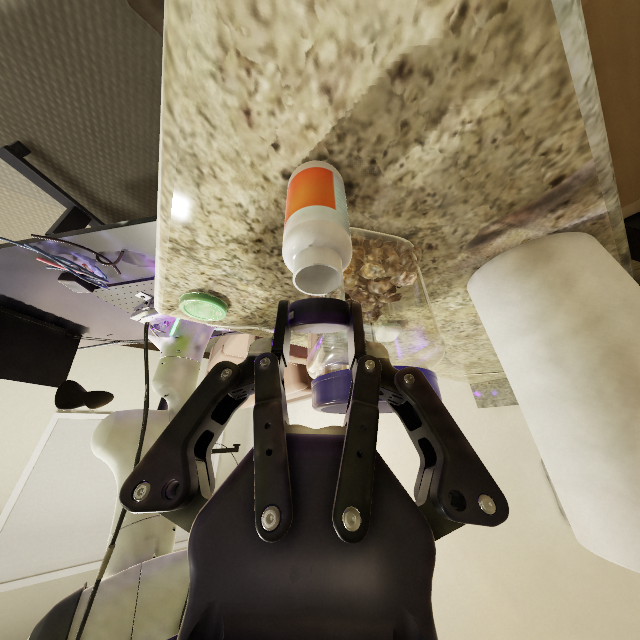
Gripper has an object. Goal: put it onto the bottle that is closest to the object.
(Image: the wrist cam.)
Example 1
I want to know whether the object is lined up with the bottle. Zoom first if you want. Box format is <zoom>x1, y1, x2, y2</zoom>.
<zoom>260, 230, 370, 340</zoom>
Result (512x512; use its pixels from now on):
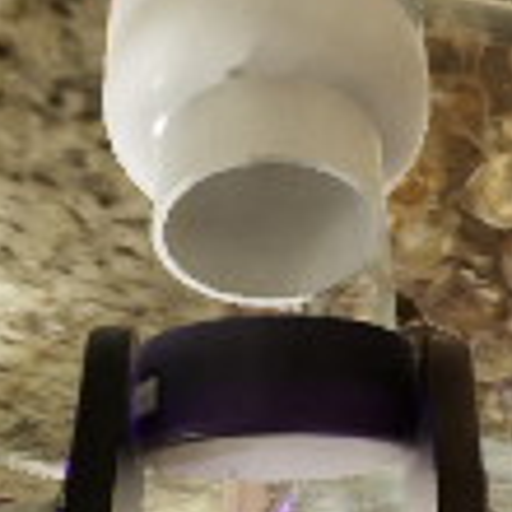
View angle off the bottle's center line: 51°
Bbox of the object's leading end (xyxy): [131, 311, 415, 391]
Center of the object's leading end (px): (273, 357)

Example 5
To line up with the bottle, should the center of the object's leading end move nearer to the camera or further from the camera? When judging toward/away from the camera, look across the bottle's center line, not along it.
Nearer
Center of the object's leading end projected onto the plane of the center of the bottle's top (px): (272, 260)
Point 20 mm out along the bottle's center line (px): (271, 355)

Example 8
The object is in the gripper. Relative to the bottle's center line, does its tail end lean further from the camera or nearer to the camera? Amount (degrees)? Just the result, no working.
Further, 16°

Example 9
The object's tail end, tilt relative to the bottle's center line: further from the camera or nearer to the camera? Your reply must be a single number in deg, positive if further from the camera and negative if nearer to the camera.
16
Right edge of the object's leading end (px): (414, 354)
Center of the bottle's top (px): (270, 238)
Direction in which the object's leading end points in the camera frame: [-0.02, -0.98, 0.22]
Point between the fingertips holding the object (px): (278, 368)
